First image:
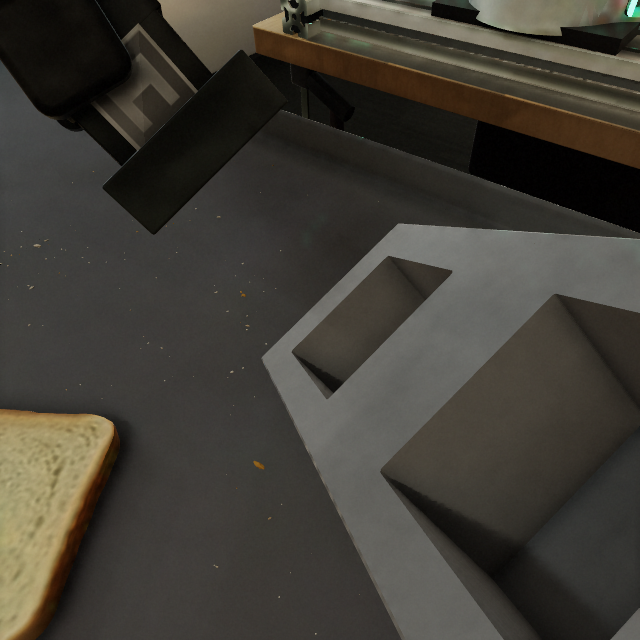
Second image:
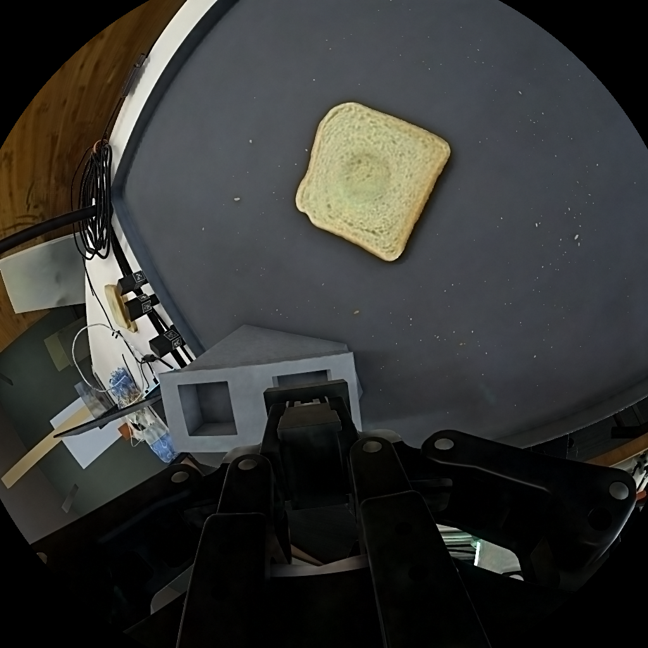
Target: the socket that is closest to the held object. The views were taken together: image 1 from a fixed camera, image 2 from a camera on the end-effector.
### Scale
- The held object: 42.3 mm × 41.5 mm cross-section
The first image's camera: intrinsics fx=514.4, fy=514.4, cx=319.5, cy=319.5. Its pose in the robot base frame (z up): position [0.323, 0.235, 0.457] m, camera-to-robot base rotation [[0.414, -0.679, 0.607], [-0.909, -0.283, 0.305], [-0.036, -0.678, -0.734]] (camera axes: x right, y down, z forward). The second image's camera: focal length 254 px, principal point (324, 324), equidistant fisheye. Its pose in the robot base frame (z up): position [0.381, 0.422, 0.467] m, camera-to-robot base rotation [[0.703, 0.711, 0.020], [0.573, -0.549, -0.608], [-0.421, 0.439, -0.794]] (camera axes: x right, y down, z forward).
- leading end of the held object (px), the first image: (216, 173)
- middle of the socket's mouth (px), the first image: (362, 316)
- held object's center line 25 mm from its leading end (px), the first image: (139, 93)
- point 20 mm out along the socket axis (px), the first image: (315, 266)
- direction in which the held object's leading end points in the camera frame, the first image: [0.67, 0.67, 0.33]
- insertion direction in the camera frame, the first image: [0.66, 0.68, 0.32]
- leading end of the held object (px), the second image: (310, 419)
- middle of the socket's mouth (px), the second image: (305, 401)
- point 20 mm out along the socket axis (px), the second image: (306, 408)
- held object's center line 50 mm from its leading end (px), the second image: (314, 457)
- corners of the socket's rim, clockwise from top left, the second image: (271, 376), (331, 368), (338, 423), (280, 431)
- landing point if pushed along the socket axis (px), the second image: (307, 398)
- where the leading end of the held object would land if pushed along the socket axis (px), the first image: (354, 321)
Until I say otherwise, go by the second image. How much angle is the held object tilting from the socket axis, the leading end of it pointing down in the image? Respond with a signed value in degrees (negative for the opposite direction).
1
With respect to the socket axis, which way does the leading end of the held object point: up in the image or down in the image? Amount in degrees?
down, 1°
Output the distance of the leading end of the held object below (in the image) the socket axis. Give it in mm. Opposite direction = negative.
-2.5
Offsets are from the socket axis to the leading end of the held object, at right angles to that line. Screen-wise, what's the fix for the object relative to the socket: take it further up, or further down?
Take it further down on the screen.
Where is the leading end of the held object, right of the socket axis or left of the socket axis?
right
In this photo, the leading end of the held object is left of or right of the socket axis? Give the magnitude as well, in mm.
right, 1.6 mm
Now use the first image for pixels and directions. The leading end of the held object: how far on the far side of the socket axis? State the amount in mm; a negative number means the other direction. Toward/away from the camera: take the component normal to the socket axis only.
1.7
